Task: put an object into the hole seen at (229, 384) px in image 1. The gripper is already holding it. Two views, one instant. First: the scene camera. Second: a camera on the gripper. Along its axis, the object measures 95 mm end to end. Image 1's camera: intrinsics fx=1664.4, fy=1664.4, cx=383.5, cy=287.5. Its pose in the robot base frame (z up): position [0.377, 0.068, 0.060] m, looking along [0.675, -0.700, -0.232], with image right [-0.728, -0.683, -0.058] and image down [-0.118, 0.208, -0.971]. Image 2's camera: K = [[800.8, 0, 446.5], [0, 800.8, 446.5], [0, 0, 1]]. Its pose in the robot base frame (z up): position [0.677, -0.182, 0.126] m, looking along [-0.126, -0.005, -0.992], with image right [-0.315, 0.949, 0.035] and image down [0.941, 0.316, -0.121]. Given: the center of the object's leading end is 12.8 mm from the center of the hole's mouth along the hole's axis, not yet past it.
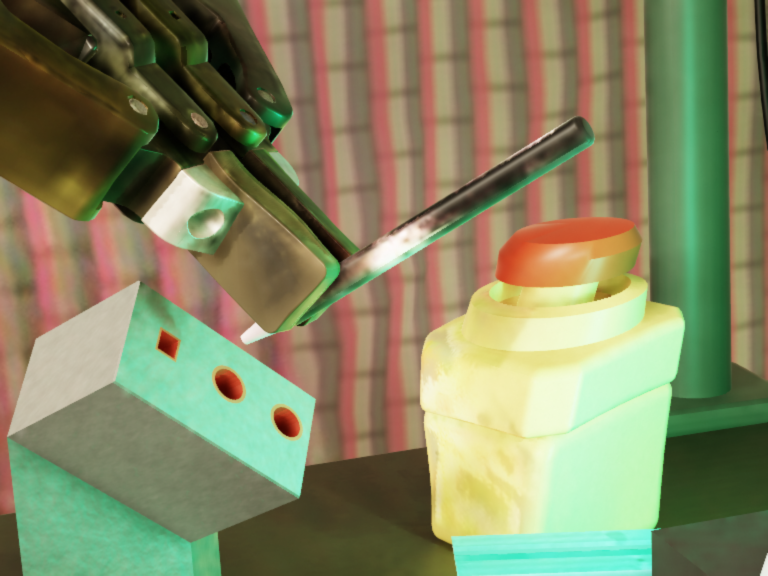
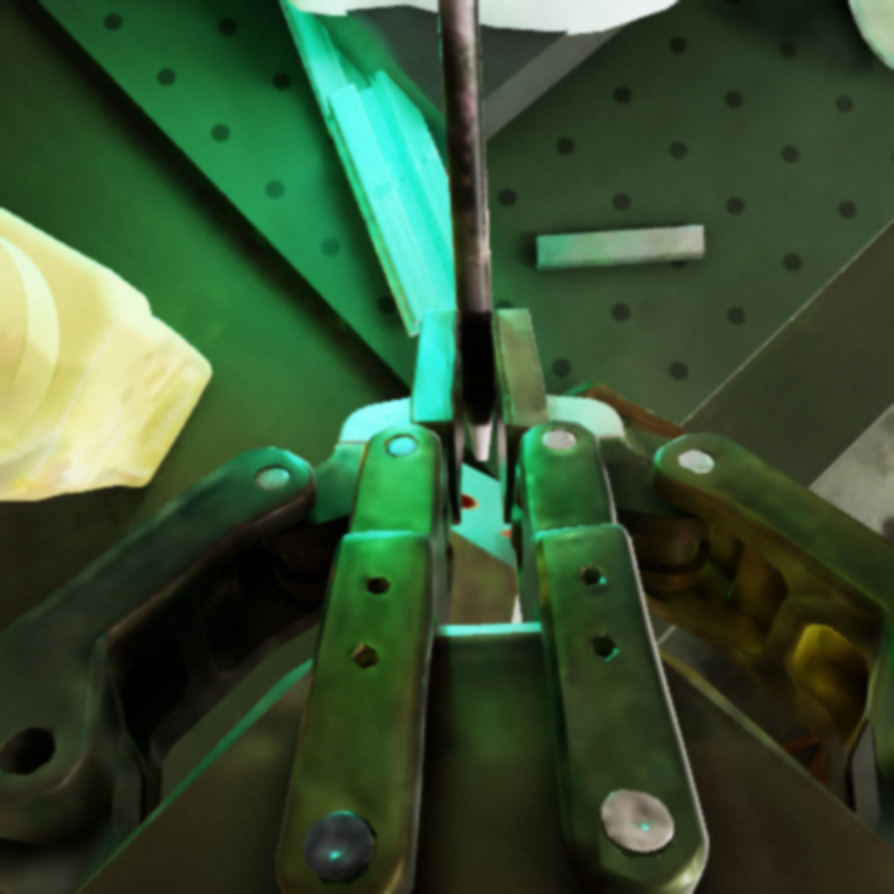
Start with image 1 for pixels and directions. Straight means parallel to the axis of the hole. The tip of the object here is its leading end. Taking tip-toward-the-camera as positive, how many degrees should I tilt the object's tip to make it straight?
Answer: -12 degrees
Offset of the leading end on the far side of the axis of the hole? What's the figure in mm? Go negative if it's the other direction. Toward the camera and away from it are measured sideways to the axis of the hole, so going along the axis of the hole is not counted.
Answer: -3
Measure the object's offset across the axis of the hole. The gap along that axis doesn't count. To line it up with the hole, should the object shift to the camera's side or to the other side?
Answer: the other side
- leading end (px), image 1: [243, 340]
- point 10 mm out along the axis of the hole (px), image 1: [258, 370]
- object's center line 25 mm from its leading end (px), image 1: [328, 288]
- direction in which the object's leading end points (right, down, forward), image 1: [-0.78, 0.47, 0.41]
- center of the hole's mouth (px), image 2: [457, 499]
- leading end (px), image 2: [481, 459]
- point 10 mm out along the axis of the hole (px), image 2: [464, 457]
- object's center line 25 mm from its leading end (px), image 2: [475, 343]
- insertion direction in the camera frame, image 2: [-0.14, 0.93, 0.33]
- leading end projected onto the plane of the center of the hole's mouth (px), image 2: [472, 515]
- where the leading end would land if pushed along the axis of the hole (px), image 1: [206, 358]
